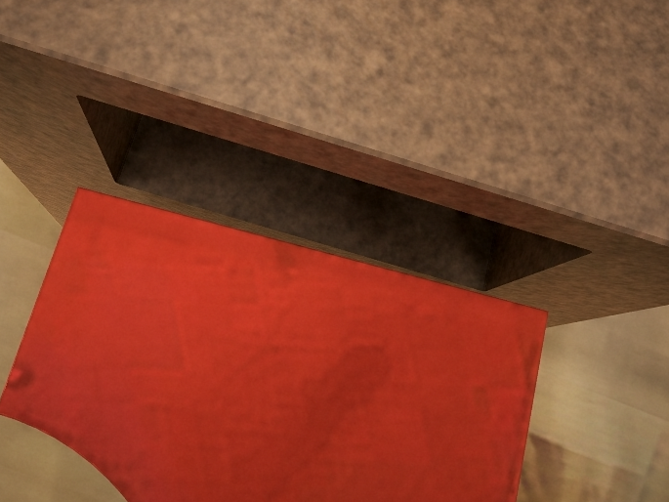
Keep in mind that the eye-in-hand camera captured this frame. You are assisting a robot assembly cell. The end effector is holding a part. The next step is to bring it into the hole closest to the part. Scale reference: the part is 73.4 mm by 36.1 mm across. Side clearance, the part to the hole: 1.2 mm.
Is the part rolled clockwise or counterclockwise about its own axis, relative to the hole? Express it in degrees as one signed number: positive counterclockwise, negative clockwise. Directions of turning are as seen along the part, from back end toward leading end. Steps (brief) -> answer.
Across its leading end, its midline runs from (107, 216) to (508, 323)
Matched to the hole, that would run from (103, 211) to (500, 324)
So it's rolled about 6° counterclockwise
=> 6
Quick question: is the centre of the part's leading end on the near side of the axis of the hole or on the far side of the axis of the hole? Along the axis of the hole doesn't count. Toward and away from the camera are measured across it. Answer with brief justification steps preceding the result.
Leading end at (306, 269), hole at (320, 212)
Gap along the axis ≈ 8.2 mm
Pushed straight in, it lands at (318, 226)
Its miss has a component of 14.0 px to the far side
Scale that way ≈ 1.68 px/mm
Offset = 14.0 / 1.68 = 8.3 mm
=> far side
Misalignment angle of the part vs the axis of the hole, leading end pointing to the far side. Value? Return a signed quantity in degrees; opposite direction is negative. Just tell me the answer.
-2
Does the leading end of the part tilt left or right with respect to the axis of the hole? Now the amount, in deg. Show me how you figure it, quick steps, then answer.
Leading end at (306, 269)
30 mm back along its center line: (260, 441)
If it were straight, that would be at (260, 441)
The difference has a component of 0.4 px right
At about 6.05 px/mm, that's 0.4 / 6.05 = 0.1 mm
Its back end leans asin(0.1 / 30) = 0° that way
=> 0 deg
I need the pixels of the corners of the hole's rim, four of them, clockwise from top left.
(75, 93), (594, 251), (484, 291), (115, 182)
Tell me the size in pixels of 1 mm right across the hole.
6.0
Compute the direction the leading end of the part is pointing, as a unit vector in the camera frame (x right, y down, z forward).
[0.25, -0.94, 0.24]
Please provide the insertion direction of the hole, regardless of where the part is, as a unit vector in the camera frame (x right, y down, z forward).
[0.25, -0.93, 0.26]
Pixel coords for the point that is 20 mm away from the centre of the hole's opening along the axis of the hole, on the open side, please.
(289, 327)
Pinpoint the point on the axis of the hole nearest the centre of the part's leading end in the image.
(307, 258)
